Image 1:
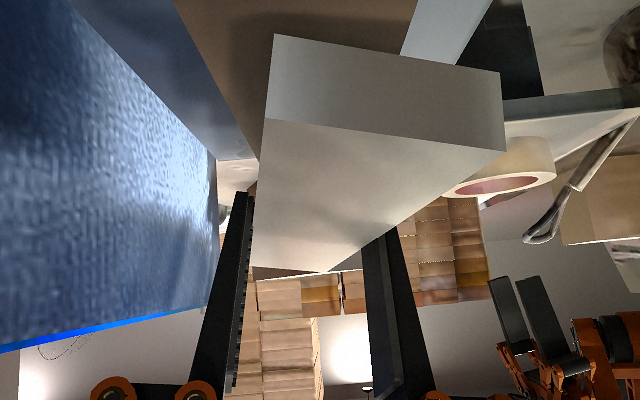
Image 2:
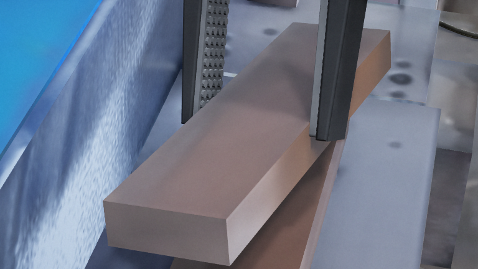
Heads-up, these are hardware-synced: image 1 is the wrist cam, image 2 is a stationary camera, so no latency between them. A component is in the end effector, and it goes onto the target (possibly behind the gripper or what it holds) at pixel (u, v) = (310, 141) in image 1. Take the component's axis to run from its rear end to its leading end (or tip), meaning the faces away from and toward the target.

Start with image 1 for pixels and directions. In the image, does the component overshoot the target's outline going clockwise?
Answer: Yes.
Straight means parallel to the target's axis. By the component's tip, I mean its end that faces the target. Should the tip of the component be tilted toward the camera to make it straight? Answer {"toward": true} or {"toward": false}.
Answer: {"toward": true}
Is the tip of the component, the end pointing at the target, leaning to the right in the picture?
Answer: Yes
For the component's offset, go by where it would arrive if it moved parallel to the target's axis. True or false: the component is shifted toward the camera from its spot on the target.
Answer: False
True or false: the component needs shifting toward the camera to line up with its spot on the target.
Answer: True
